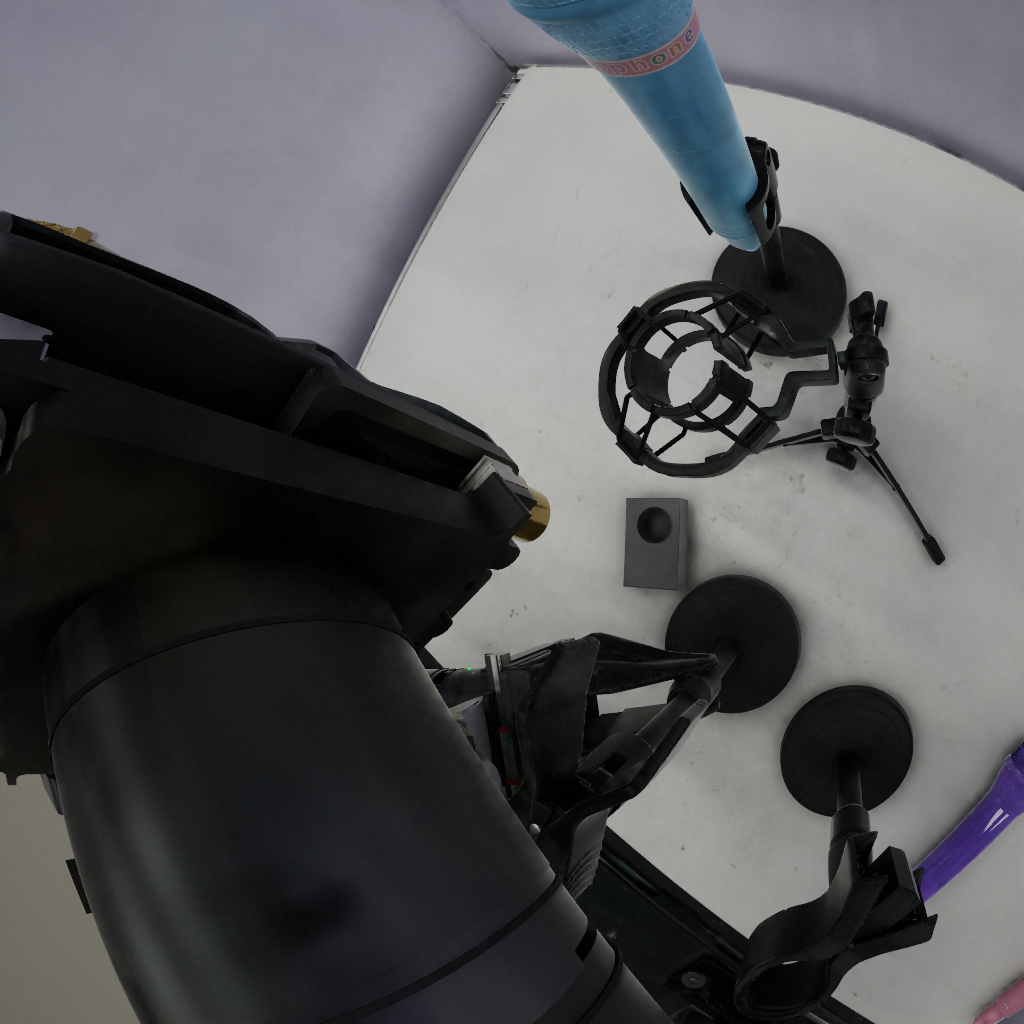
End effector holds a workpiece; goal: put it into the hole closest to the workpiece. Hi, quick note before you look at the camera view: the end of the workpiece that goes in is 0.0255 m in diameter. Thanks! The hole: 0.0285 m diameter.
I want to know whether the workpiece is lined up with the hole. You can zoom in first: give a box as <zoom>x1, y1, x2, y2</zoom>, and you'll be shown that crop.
<zoom>410, 360, 700, 650</zoom>
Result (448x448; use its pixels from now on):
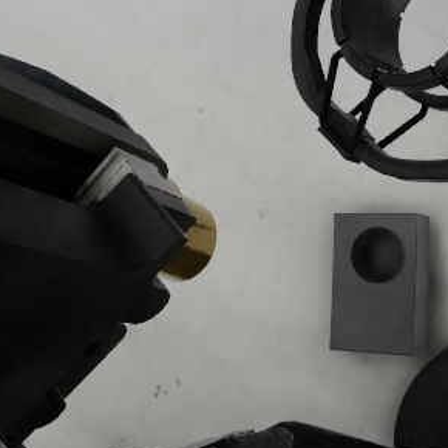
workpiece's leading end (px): [183, 241]
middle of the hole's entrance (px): [377, 255]
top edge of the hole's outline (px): [378, 226]
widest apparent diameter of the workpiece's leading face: 84 px
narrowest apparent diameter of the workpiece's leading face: 65 px
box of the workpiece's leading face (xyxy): [150, 201, 219, 282]
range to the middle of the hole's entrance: 40.2 cm
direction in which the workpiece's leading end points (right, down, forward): [0.61, 0.25, 0.75]
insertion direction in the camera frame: [0.56, 0.04, 0.83]

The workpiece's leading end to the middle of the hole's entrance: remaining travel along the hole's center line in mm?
Hard to tell at this size: roughly 148 to 189 mm. A closer look would help.
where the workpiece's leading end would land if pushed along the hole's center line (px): [374, 252]

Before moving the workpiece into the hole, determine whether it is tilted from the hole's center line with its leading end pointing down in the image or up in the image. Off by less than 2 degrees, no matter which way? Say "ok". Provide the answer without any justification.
down

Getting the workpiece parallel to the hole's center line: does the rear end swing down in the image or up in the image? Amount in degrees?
12 degrees down
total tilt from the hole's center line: 13 degrees
